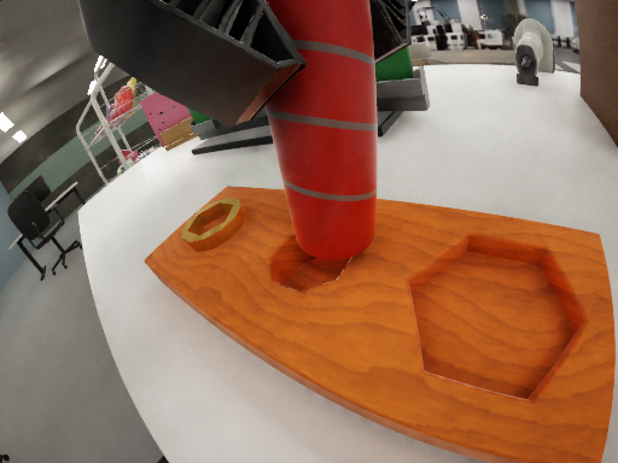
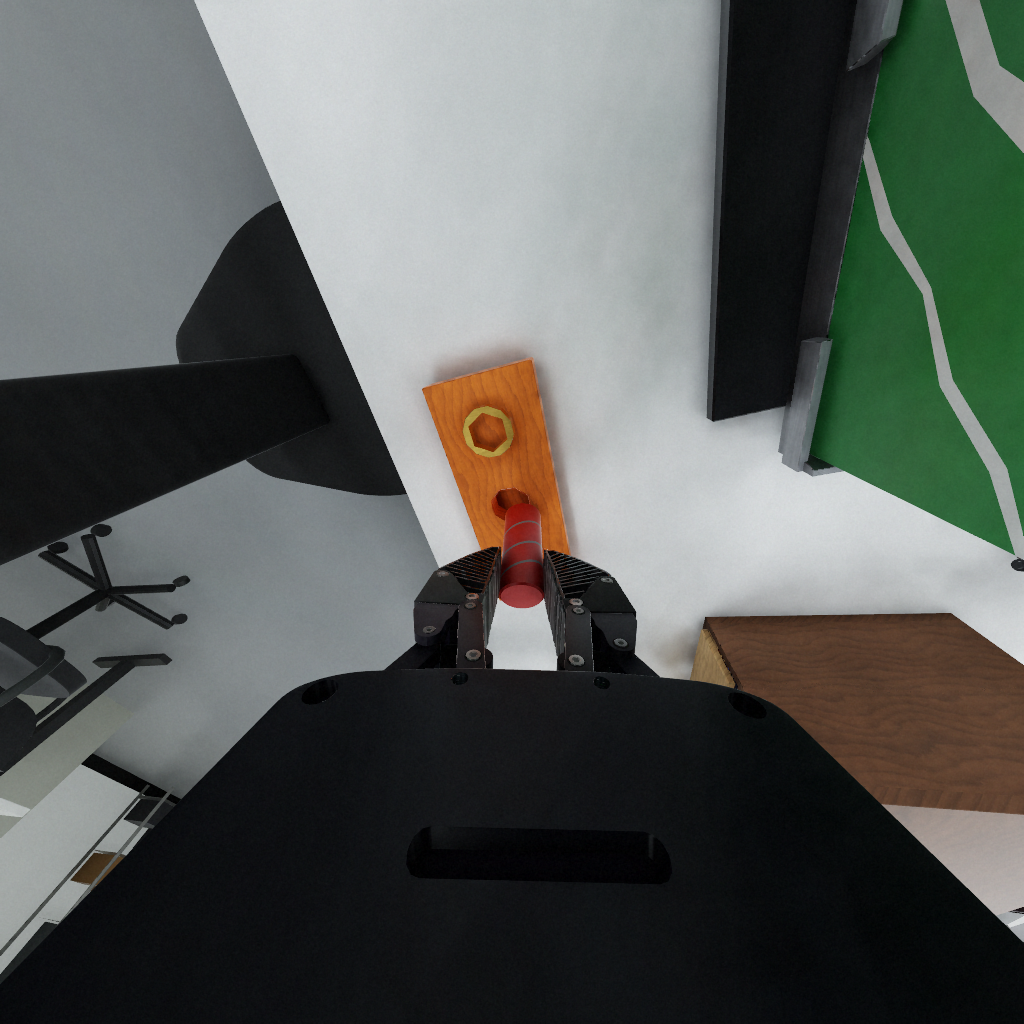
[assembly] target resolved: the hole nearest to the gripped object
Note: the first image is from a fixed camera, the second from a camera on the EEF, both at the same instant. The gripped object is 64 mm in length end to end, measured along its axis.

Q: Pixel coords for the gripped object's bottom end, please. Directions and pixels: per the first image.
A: [335, 231]
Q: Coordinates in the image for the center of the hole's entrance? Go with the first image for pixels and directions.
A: [309, 254]
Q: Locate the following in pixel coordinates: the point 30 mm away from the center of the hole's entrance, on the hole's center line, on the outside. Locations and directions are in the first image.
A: [273, 170]
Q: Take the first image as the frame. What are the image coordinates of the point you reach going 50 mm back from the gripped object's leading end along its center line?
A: [314, 54]
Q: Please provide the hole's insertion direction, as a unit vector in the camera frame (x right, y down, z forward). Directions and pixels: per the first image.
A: [0.31, 0.75, 0.59]
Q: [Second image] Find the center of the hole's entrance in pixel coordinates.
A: [511, 505]
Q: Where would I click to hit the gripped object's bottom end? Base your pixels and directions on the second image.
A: [523, 515]
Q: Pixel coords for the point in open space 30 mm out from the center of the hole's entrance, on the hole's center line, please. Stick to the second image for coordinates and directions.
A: [505, 530]
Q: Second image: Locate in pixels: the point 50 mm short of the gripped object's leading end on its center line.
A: [521, 575]
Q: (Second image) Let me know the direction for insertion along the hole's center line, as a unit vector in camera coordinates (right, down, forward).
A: [0.11, -0.51, 0.85]
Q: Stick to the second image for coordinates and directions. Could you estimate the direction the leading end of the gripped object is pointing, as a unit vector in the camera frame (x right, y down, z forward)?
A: [0.04, -0.66, 0.75]
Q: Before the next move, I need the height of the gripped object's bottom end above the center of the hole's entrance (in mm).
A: 5 mm
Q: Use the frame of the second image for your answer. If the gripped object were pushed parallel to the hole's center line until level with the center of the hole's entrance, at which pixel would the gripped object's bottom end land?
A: [523, 512]
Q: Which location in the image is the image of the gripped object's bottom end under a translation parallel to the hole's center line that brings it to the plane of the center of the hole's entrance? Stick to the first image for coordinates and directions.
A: [339, 242]
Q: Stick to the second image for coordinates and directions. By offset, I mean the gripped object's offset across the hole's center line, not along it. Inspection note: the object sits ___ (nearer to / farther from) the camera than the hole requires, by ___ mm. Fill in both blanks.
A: Farther from, 3 mm
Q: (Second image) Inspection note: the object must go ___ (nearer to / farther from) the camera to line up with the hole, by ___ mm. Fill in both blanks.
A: Nearer to, 3 mm
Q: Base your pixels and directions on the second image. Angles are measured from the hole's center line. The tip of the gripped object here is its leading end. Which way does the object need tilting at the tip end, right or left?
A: Right
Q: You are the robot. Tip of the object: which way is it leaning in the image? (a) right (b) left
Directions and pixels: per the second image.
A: b
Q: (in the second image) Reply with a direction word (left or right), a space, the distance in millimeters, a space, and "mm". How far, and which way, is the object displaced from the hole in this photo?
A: right 9 mm
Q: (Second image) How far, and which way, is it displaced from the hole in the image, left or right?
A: 9 mm right
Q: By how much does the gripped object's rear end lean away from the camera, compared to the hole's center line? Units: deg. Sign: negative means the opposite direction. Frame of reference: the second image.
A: 10
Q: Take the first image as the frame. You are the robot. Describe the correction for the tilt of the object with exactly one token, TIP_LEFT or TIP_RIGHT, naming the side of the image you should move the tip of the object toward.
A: TIP_RIGHT
